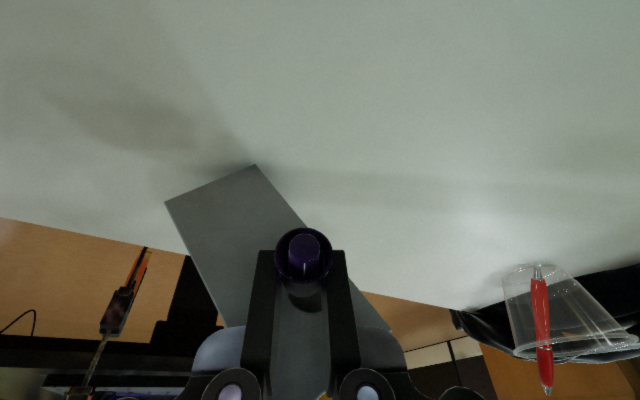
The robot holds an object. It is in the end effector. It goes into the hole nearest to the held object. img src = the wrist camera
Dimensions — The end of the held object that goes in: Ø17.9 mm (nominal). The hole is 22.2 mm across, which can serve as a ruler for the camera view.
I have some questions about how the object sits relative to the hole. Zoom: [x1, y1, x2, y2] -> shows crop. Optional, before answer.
[210, 170, 380, 340]
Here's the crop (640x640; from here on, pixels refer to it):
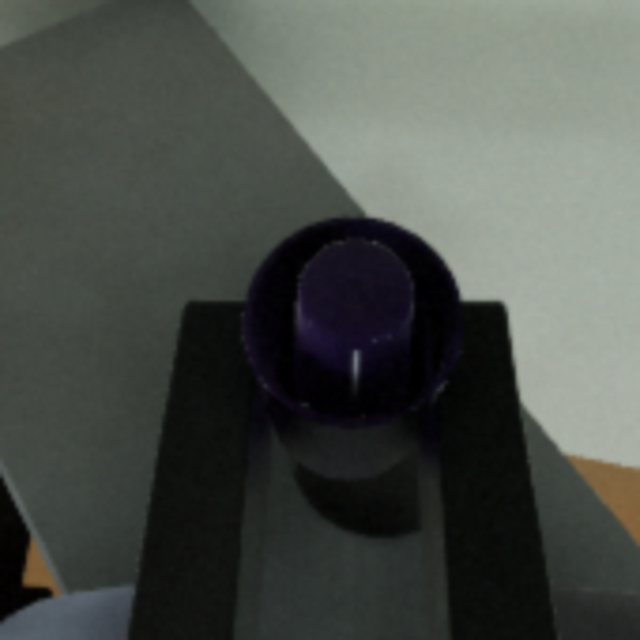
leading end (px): [349, 399]
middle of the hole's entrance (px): [383, 440]
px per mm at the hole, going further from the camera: 8.3
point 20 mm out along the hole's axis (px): [391, 366]
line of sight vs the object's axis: 17 degrees
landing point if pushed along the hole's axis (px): [346, 461]
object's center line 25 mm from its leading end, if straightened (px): [355, 277]
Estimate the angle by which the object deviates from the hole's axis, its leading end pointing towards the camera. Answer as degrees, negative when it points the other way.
-7
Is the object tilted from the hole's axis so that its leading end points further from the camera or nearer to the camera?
further
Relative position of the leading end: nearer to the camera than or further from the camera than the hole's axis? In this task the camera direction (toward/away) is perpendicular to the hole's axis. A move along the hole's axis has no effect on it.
nearer
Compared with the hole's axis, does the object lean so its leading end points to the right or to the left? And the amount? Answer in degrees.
0 degrees
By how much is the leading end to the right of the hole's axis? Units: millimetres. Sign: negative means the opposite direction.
-4
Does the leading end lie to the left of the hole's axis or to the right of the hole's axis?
left
